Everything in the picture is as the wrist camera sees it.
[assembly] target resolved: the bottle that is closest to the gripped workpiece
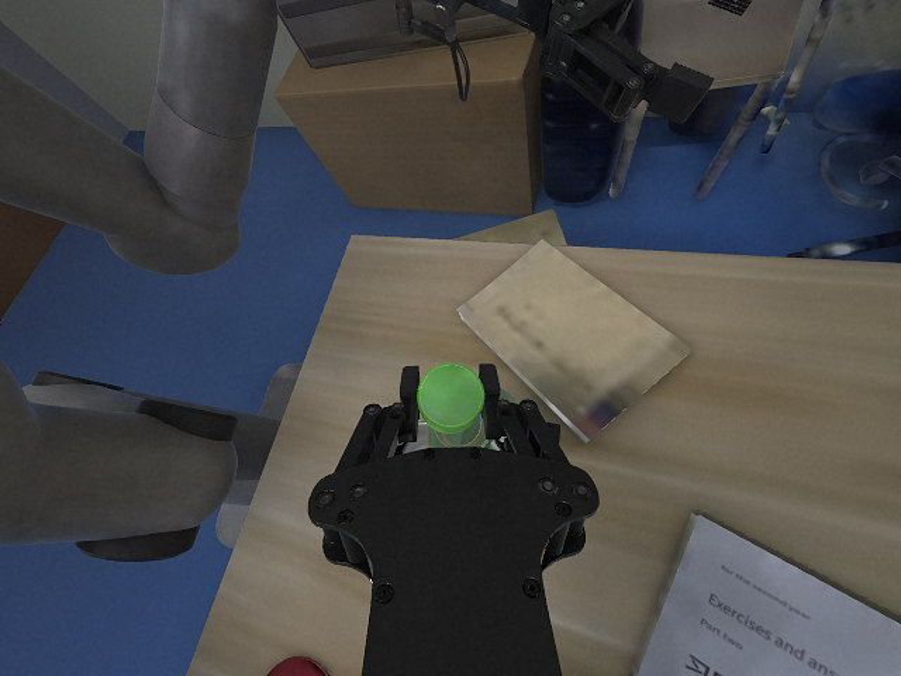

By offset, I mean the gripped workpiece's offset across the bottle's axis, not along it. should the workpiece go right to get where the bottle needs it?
yes

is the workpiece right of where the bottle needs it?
no

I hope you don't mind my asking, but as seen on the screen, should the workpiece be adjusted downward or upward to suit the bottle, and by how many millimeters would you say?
Downward, 9.2 mm

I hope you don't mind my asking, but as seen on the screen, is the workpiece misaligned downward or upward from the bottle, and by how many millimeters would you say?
Upward, 9.2 mm

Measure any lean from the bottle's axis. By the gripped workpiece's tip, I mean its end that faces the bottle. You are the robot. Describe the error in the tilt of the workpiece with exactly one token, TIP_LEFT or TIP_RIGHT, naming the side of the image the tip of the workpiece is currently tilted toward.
TIP_LEFT

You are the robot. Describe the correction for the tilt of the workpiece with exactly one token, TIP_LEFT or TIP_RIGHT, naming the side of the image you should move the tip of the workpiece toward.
TIP_RIGHT

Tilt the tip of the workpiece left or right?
Right
